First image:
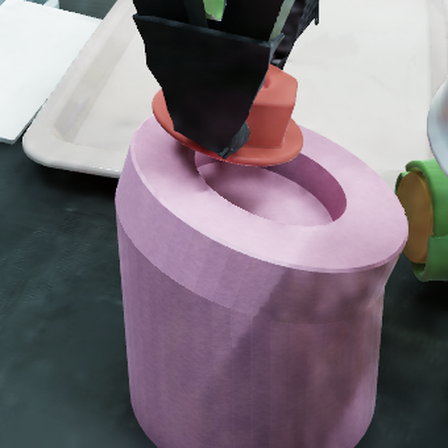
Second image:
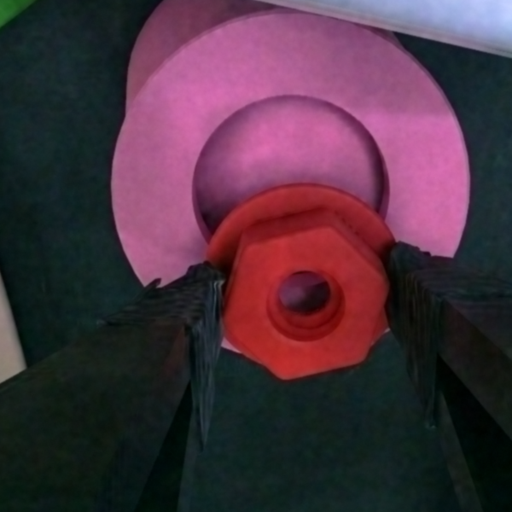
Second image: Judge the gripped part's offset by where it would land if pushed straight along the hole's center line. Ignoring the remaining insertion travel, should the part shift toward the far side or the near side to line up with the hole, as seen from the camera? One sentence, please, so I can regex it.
It should shift toward the near side.

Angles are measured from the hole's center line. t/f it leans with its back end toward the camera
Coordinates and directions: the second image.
false
